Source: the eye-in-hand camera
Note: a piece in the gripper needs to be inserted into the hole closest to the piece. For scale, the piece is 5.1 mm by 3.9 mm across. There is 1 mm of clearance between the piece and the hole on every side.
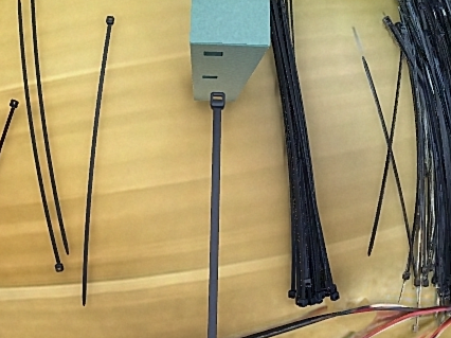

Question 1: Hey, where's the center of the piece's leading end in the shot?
[217, 93]
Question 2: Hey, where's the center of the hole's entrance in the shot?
[213, 53]
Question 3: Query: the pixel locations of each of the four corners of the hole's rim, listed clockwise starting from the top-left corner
[203, 51], [223, 52], [222, 56], [203, 55]
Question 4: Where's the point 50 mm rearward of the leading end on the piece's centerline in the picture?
[214, 240]
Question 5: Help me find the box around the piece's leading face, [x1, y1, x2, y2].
[210, 91, 225, 96]
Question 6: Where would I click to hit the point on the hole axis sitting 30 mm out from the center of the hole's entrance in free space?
[211, 136]
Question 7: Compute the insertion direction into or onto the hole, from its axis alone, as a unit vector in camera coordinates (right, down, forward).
[0.03, -0.99, 0.11]
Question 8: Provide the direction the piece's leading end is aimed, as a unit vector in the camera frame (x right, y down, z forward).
[0.02, -0.95, 0.32]
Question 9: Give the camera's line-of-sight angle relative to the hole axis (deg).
74°
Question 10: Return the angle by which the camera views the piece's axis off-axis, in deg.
68°
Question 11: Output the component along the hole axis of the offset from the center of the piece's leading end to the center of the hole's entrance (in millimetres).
15.3 mm
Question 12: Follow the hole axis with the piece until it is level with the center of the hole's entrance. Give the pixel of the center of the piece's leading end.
[218, 51]
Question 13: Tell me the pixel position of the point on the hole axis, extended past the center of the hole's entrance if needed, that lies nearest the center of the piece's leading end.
[212, 95]
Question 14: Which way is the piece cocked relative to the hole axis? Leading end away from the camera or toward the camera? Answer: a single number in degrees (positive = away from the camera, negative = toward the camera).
12
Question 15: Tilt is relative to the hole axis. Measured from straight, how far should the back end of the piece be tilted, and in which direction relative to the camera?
12°, away from the camera
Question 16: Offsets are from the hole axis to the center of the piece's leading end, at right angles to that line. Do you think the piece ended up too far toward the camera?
Yes
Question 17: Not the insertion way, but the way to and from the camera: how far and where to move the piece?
3.6 mm farther from the camera
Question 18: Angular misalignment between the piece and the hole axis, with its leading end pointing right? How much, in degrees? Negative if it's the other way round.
0
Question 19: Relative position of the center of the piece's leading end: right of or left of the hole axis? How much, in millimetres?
Right, 1.9 mm
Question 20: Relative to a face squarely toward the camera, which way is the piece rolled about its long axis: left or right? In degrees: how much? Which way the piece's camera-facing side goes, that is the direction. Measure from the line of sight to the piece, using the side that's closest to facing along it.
Hard to tell from this view: probably between 14° left and 21° right. I'd look again from closer, or from another side.
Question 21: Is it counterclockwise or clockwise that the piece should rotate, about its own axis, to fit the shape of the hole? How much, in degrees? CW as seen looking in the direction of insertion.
Unclear from this view: probably between 15° clockwise and 19° counterclockwise. A closer look or another angle would help.
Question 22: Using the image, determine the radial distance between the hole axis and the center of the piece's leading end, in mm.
4.1 mm
